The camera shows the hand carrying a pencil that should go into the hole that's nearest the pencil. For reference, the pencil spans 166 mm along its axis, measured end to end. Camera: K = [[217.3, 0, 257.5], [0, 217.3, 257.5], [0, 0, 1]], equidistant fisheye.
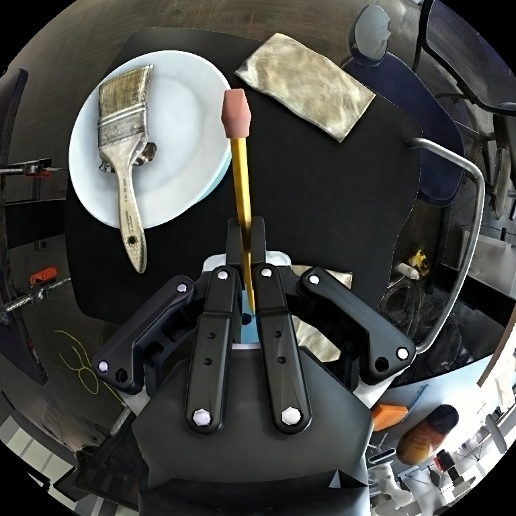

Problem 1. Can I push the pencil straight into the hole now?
No. Swing the pencil's back end 7 deg closer to the camera, pivoting on its leading end. Shift the pencil 8.5 mm left. Then slide it straight in.
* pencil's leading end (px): [254, 315]
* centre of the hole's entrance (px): [244, 319]
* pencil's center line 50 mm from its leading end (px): [250, 276]
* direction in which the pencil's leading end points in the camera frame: [0.04, 0.75, 0.66]
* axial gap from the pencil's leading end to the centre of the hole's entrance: 0.4 mm
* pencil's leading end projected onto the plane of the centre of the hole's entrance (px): [254, 316]
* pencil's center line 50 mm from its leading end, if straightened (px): [249, 283]
